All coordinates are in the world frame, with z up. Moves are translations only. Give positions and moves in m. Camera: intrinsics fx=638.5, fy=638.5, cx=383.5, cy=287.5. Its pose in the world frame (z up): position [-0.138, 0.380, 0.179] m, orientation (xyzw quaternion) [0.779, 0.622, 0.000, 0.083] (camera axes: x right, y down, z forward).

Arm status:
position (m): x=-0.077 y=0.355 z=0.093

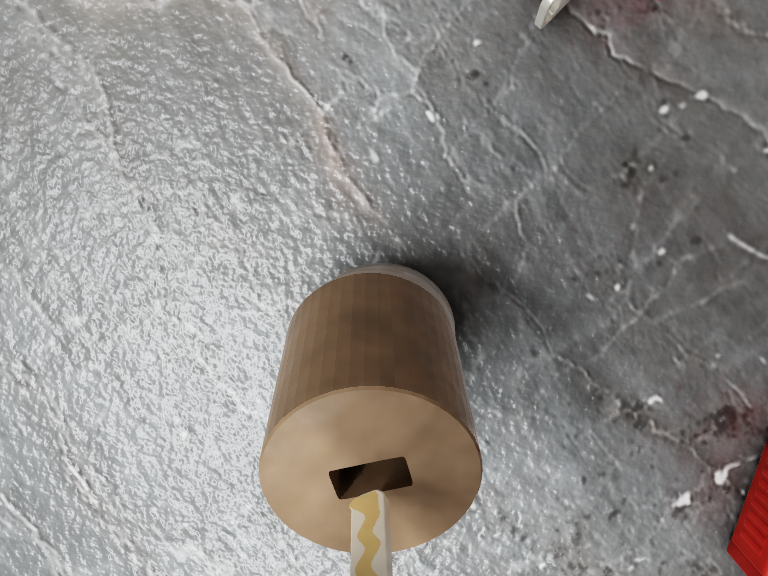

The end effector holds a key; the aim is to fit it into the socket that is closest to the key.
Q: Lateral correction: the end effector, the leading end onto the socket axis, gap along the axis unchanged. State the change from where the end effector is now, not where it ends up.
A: x=0.000 y=0.000 z=0.000
